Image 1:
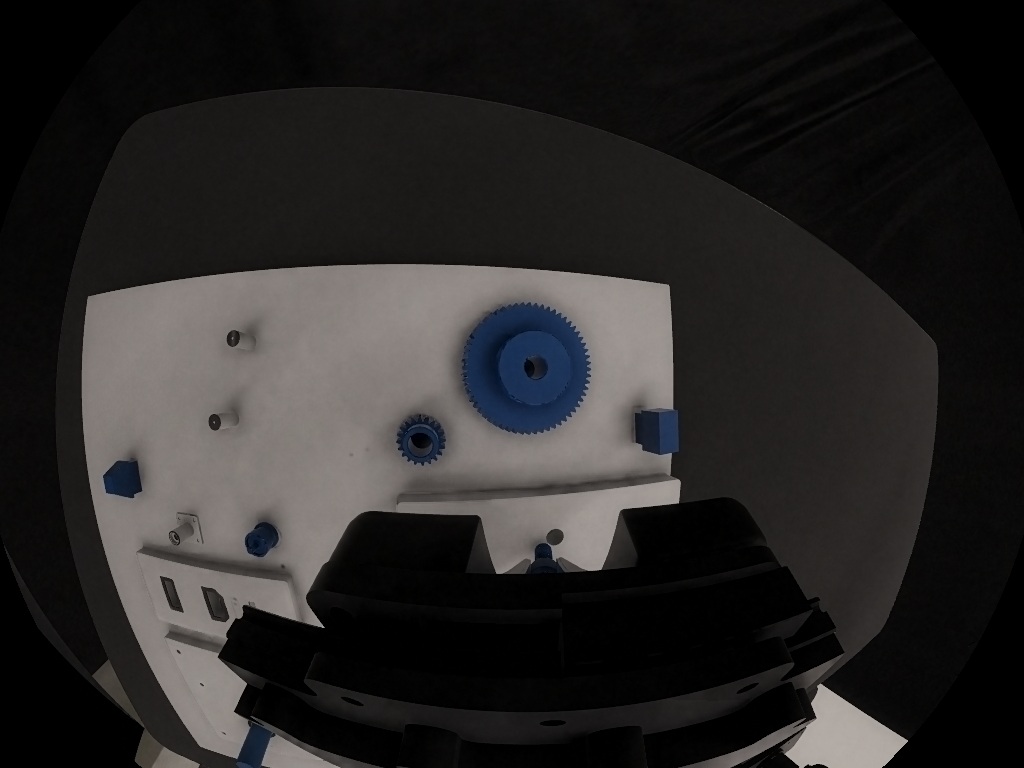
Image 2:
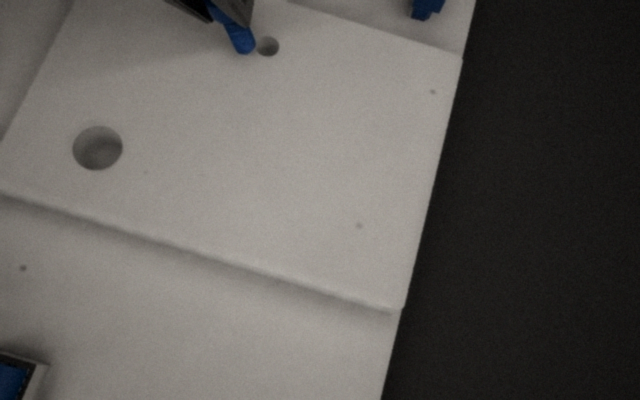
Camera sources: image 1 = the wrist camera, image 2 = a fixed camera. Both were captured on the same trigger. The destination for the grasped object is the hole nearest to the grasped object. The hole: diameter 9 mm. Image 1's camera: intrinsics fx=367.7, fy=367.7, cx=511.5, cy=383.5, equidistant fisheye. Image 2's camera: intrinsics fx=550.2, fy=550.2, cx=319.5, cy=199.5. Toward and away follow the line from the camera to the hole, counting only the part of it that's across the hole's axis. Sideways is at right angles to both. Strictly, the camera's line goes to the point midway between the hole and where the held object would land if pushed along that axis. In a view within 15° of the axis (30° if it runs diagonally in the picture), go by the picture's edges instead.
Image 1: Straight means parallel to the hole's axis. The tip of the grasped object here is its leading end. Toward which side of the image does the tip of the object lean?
Right

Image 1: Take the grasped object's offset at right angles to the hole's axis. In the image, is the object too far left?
Yes

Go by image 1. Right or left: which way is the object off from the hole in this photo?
It's off to the left.
